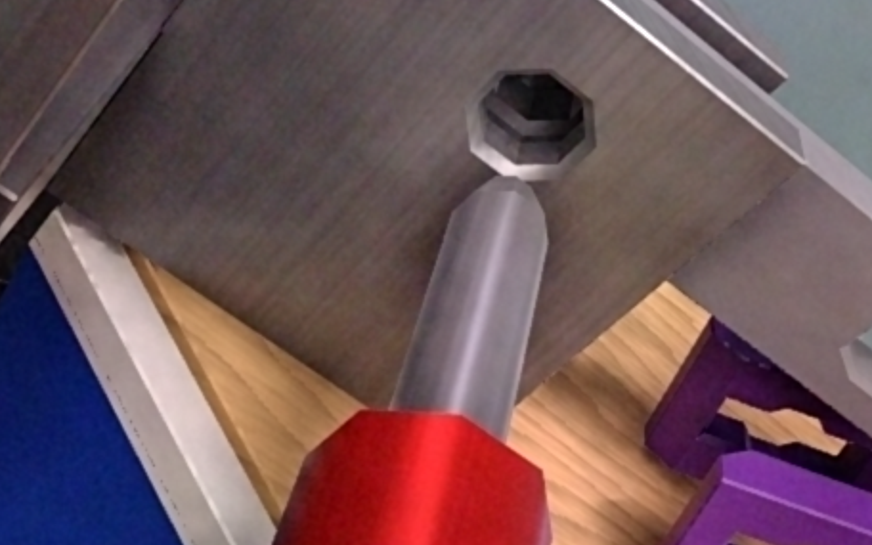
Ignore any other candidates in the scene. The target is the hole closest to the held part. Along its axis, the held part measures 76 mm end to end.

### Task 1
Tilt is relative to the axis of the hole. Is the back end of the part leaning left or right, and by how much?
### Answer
Left, 2°
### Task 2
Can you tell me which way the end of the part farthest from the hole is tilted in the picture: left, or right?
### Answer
Left
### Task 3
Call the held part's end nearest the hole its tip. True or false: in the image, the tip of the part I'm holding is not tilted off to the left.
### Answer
True
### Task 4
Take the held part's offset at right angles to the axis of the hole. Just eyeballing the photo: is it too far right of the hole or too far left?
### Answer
It's too far left.
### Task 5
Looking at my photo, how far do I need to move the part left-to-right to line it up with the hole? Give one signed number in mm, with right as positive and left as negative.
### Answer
+0.7 mm
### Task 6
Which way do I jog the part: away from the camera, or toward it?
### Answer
toward
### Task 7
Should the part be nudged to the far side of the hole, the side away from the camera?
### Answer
No
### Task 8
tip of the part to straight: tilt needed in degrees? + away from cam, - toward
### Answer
+4°
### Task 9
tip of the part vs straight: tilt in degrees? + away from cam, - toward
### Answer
-4°
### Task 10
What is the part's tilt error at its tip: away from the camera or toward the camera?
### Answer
The tip is off by 4° toward the camera.
